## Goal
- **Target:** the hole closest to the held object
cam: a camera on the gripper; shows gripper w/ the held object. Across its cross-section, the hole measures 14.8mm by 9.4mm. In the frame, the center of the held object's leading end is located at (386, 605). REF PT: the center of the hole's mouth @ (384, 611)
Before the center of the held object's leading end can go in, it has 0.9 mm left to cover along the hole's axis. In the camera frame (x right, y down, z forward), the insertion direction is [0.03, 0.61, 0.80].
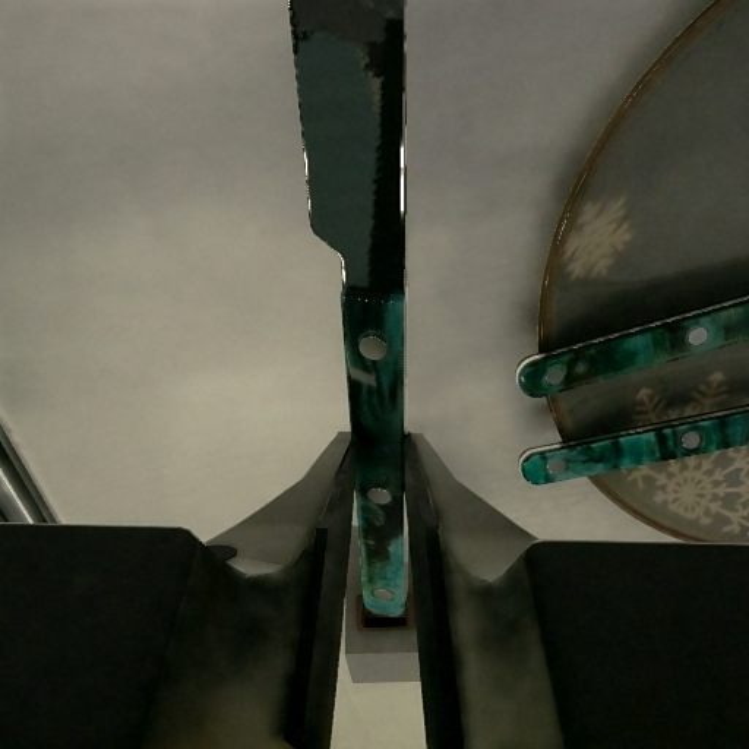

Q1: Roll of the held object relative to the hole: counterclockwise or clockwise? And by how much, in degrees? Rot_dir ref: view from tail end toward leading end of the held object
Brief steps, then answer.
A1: Across its leading end, its midline runs from (373, 602) to (398, 607)
Matched to the hole, that would run from (373, 605) to (399, 604)
So it's rolled about 13° clockwise
Final answer: Clockwise, 13°
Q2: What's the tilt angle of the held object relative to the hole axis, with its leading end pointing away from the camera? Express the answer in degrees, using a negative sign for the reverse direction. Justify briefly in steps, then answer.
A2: If it were straight, the held object would be seen about 16° from end-on
It's seen about 29° from end-on
Its tail end leans 29 - 16 = 13° away from the camera, so its leading end points toward the camera
Final answer: -13
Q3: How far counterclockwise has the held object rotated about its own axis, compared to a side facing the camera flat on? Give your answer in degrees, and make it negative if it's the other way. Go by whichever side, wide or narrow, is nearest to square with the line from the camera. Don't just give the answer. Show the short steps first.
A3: Across its leading end, its midline runs from (373, 602) to (398, 607)
Square to the camera, that would run from (373, 605) to (399, 604)
So it's rolled about 13° clockwise
Final answer: -13
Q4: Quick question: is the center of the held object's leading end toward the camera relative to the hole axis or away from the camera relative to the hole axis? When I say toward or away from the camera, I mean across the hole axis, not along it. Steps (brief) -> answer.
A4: Leading end at (386, 605), hole at (384, 611)
Gap along the axis ≈ 0.9 mm
Pushed straight in, it lands at (386, 606)
Its miss has a component of 5.7 px away from the camera
Scale that way ≈ 3.23 px/mm
Offset = 5.7 / 3.23 = 1.8 mm
Final answer: Away
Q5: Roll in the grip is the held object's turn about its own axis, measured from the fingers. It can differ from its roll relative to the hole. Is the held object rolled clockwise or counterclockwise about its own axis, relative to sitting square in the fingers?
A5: Clockwise
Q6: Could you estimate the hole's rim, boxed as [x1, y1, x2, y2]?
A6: [361, 596, 408, 627]
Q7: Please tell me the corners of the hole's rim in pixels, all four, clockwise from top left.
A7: (361, 597), (407, 596), (408, 626), (361, 627)
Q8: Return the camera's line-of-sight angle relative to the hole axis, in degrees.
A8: 16°
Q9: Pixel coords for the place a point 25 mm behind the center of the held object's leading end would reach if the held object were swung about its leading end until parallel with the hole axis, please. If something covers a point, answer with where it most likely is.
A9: (385, 579)
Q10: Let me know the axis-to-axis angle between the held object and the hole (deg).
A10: 13°
